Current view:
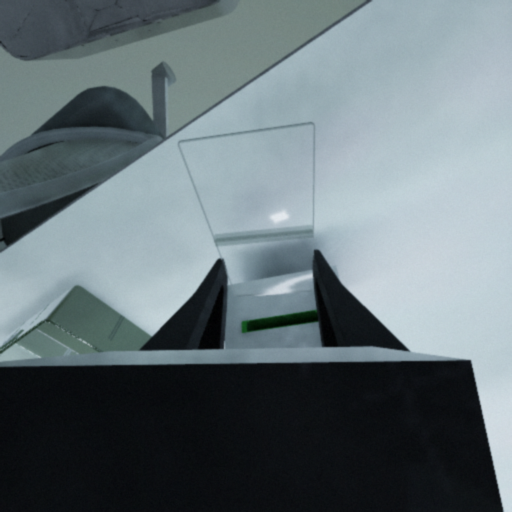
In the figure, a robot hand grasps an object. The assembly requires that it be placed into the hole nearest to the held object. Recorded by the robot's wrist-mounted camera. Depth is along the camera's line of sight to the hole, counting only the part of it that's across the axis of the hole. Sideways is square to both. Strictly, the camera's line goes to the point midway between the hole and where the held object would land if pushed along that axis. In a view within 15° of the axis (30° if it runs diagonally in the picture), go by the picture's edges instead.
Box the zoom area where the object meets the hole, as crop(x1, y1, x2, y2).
crop(150, 80, 420, 350)
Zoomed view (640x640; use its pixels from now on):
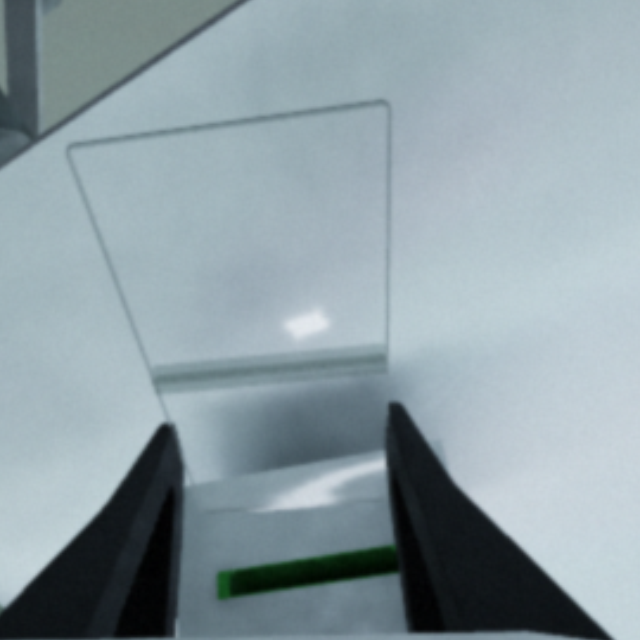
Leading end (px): [293, 506]
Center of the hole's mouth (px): [320, 570]
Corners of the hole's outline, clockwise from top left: [228, 572], [414, 543], [419, 568], [229, 596]
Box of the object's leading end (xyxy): [203, 497, 385, 515]
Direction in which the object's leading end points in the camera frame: [0.15, 0.64, 0.76]
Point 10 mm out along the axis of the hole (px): [314, 560]
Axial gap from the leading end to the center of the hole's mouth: 25.0 mm
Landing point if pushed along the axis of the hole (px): [310, 536]
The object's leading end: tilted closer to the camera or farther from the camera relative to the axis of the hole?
Closer
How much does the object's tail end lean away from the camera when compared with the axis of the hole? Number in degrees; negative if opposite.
6
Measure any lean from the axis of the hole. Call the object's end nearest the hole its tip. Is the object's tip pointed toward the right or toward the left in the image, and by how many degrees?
Toward the left, 10°
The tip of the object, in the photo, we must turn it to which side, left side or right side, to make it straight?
right
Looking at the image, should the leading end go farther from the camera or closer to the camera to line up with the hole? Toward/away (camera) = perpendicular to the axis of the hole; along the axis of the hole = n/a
Closer
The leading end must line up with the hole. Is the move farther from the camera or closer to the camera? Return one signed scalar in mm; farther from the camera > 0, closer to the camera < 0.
-10.7
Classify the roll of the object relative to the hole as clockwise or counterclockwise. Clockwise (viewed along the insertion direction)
Clockwise
